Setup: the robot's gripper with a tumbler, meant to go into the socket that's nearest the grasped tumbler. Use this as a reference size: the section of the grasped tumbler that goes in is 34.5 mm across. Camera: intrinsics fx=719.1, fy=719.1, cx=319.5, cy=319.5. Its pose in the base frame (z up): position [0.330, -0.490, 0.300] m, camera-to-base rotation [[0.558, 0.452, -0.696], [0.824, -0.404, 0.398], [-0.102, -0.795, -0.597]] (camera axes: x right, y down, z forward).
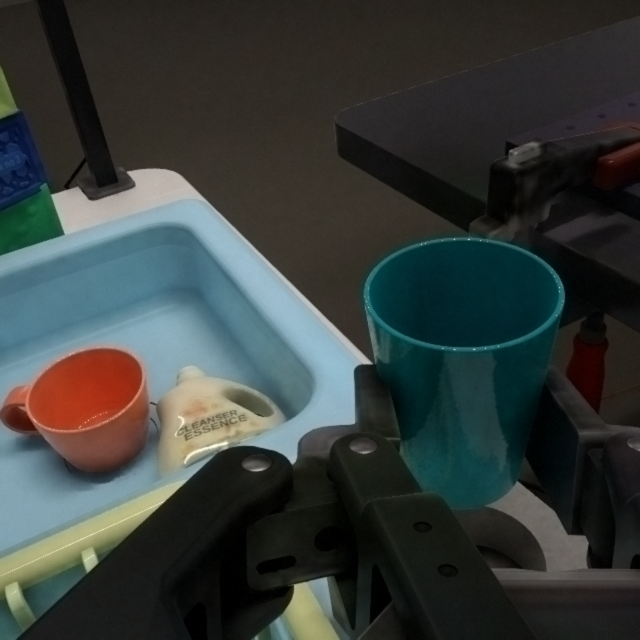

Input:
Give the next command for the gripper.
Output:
Shift the tumbler 5.0 mm right and 8.6 mm towards the camera. Then guide it straight in.

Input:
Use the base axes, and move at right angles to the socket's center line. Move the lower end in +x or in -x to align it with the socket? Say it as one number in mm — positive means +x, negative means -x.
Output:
9.7

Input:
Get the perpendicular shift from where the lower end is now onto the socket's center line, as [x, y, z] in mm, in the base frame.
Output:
[9.7, -2.5, 0.0]

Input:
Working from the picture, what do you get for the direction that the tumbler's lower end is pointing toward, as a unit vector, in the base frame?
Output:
[0.00, 0.00, -1.00]

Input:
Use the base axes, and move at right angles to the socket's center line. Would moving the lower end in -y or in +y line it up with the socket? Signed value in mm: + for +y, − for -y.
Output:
-2.5

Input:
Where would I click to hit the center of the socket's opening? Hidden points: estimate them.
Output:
[474, 560]

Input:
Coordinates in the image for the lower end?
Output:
[457, 461]

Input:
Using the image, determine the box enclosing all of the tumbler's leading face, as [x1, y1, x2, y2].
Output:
[395, 417, 520, 511]

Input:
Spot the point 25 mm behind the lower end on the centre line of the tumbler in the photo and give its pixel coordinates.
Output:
[459, 387]

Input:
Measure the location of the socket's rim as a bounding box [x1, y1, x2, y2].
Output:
[404, 504, 546, 625]

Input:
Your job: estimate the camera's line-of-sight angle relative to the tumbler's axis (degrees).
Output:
42

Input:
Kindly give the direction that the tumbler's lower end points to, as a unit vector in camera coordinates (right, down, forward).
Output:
[0.10, 0.79, 0.60]

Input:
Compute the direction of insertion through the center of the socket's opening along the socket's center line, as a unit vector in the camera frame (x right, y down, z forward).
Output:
[0.10, 0.80, 0.60]

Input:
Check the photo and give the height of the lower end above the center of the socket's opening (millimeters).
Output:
28.7

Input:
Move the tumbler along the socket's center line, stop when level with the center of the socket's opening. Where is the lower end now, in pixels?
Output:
[456, 531]
